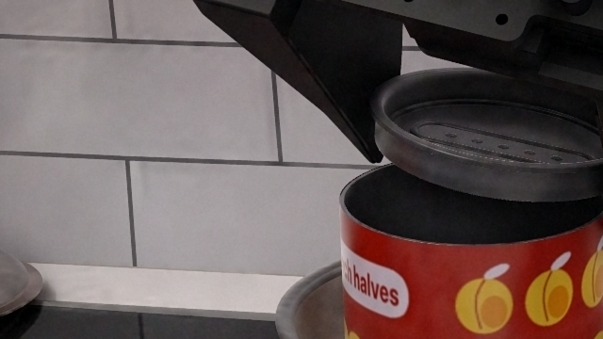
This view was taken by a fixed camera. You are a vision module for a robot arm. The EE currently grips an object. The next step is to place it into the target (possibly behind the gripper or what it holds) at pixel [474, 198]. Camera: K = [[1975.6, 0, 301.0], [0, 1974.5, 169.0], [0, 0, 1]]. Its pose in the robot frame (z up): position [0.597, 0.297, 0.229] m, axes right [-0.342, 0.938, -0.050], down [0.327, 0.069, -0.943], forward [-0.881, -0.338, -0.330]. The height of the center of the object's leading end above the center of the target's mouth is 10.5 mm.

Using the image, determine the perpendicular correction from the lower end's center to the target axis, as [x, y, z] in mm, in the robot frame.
[3.9, -6.0, 0.0]

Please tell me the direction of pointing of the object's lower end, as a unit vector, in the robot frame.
[0.00, -0.15, -0.99]

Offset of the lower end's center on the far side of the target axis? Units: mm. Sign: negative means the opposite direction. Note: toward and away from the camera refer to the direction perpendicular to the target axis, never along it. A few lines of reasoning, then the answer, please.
Lower end at (502, 152), target at (474, 198)
Gap along the axis ≈ 10.5 mm
Pushed straight in, it lands at (503, 194)
Its miss has a component of 3.2 px to the far side
Scale that way ≈ 1.45 px/mm
Offset = 3.2 / 1.45 = 2.2 mm
So: 2.2

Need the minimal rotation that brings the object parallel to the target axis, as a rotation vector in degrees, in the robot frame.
[9, 0, 0]

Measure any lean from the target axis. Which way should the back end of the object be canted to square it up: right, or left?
It should be canted left.

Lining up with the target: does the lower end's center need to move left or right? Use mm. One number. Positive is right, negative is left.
-6.8

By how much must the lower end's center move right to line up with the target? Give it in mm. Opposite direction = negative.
-6.8

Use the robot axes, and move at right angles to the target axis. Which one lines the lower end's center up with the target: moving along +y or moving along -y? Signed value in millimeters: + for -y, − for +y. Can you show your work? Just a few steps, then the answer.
Move right ≈ -6.8 mm, along [-0.26, 0.96, 0.00]
Move to the far side ≈ -2.2 mm, along [-0.96, -0.26, 0.00]
y: -6.8 × 0.96 + -2.2 × -0.26 = -6.0 mm
So: 6.0

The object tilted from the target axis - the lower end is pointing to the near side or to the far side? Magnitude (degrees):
far side, 2°

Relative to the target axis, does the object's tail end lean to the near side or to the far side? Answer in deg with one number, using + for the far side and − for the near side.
-2

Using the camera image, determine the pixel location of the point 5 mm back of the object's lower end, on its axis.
(505, 133)

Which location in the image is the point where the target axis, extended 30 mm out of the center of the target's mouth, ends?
(471, 77)
